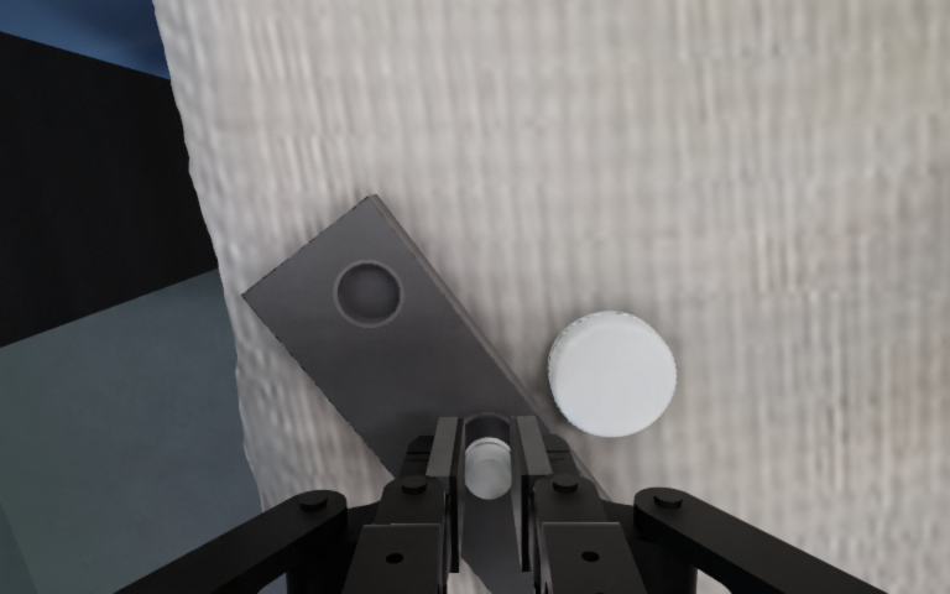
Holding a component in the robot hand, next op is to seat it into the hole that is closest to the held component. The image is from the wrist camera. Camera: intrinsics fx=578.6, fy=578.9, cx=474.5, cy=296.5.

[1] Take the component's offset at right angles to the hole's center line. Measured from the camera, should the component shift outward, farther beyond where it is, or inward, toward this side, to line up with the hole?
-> Outward
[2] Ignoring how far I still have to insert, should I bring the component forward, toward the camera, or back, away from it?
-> I should bring it back.
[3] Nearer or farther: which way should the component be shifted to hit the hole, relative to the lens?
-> Farther
